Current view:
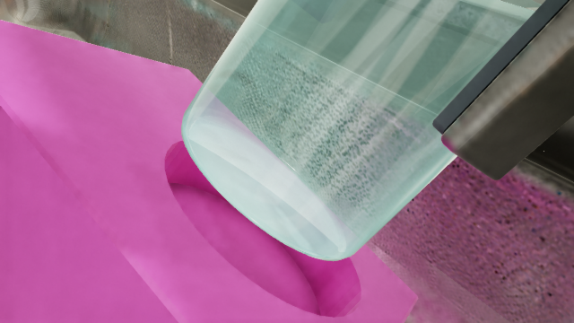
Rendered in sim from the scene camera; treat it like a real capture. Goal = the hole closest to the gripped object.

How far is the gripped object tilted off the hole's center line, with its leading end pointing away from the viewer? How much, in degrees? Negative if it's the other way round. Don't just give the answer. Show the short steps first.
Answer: Leading end at (267, 185)
50 mm back along its center line: (411, 13)
If it were straight, that would be at (411, 12)
The difference has a component of 0.3 px away from the viewer
At about 0.46 px/mm, that's 0.3 / 0.46 = 0.7 mm
Its back end leans asin(0.7 / 50) = 1° that way, so its leading end points toward the viewer
=> -1
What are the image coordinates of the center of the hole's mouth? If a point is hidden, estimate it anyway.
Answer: (268, 219)
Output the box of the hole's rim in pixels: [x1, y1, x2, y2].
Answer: [164, 140, 360, 317]
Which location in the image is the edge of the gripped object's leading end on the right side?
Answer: (347, 253)
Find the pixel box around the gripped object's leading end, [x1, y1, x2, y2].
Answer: [178, 117, 347, 264]
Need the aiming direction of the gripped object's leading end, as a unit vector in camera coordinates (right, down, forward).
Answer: [-0.62, 0.74, 0.26]
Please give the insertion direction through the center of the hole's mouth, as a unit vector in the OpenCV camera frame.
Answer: [-0.62, 0.74, 0.27]
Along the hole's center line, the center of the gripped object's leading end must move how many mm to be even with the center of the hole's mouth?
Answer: 6.6 mm
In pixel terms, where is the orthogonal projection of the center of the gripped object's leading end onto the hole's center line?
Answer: (285, 199)
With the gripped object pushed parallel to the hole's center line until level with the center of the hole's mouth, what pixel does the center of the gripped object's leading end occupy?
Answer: (250, 205)
